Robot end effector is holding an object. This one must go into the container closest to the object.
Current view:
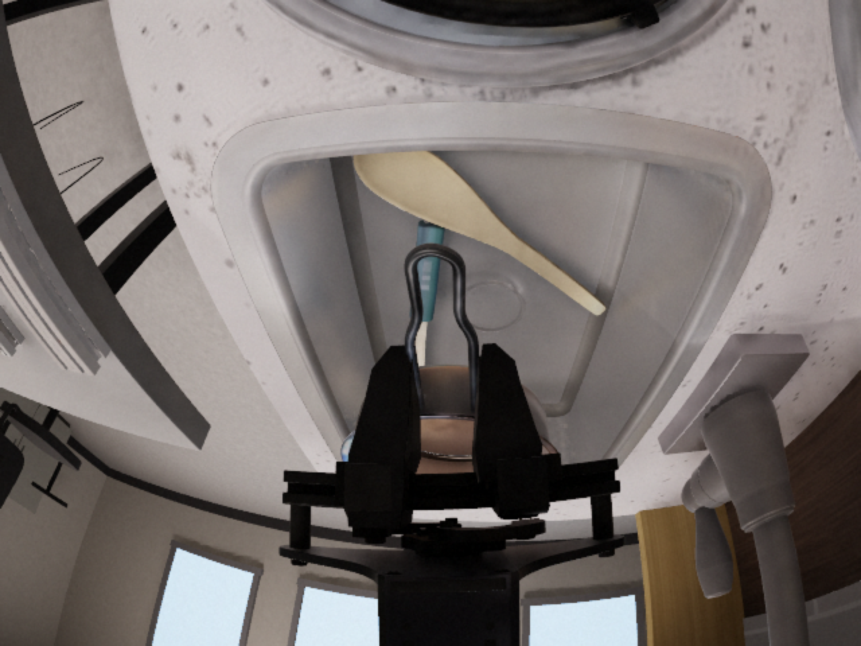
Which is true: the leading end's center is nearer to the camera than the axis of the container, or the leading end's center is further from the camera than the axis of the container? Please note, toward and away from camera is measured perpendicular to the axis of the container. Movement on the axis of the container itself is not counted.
further
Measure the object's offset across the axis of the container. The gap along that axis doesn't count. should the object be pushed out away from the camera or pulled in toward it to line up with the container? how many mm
pulled in toward the camera, 7.4 mm
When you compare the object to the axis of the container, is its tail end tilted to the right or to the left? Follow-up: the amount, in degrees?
0.4° left
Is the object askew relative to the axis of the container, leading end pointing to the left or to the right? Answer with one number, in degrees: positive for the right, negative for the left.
0.4
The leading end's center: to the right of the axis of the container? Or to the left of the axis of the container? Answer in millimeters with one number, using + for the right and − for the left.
-18.0
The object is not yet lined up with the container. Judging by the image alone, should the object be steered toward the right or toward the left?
Toward the right
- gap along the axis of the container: 0.6 mm
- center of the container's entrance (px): (490, 409)
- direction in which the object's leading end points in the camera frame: [0.09, -0.70, 0.71]
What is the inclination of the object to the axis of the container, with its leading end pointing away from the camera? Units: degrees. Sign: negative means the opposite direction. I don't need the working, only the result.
0.1
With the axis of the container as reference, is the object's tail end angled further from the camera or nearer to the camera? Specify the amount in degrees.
0.1° nearer
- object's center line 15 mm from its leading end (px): (451, 444)
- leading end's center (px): (453, 417)
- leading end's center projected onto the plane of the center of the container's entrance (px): (453, 416)
